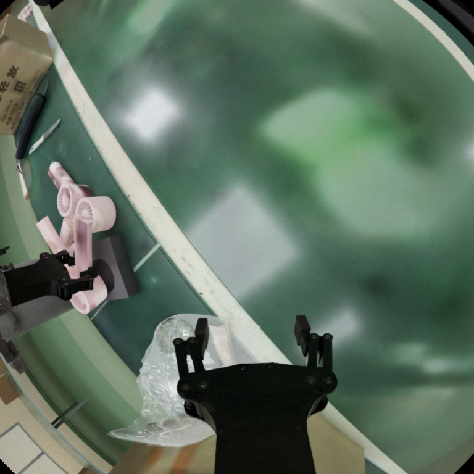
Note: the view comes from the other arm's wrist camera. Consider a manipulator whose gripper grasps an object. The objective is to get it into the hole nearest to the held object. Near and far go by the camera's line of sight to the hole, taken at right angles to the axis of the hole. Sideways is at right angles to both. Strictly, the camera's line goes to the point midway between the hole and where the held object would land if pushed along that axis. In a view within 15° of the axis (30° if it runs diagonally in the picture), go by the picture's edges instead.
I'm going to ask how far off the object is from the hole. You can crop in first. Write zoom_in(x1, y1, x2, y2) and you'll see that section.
zoom_in(40, 220, 140, 320)
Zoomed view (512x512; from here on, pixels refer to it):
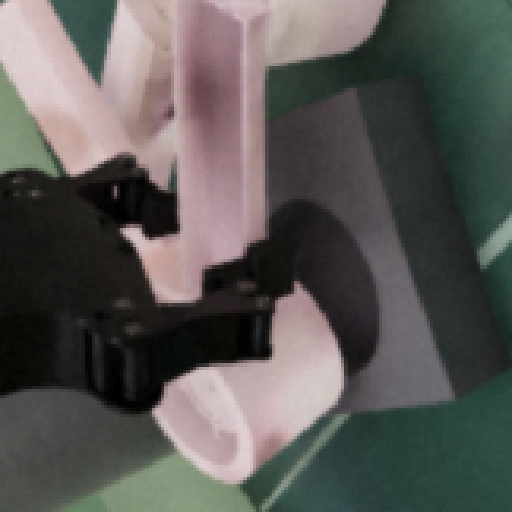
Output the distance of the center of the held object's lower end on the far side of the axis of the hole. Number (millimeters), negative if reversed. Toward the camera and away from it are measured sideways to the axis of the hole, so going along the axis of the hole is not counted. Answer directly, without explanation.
20
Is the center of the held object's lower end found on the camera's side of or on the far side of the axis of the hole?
far side
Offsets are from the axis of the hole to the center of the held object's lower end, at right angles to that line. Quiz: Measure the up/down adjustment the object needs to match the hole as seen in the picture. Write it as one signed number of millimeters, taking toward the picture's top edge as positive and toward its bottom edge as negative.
+10 mm
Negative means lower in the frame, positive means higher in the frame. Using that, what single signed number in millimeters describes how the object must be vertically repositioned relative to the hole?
+10 mm
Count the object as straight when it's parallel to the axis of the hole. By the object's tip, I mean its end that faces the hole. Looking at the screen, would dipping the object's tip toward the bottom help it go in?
Yes
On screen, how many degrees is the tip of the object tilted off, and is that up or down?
9°, up
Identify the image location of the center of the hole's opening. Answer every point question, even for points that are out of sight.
(317, 289)
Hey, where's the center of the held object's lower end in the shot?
(282, 336)
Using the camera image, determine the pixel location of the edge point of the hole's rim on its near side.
(369, 266)
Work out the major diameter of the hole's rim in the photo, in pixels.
186 px
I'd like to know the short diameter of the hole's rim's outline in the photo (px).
107 px
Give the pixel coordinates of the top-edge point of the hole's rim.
(283, 203)
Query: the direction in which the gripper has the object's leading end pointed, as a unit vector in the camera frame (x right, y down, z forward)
[0.21, -0.31, 0.93]
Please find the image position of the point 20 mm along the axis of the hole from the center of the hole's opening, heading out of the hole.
(276, 306)
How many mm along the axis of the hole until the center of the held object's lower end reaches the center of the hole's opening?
8 mm
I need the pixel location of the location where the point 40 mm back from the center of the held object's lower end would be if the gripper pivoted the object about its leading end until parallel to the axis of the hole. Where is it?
(198, 373)
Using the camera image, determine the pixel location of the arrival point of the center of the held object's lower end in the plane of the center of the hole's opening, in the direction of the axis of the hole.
(298, 329)
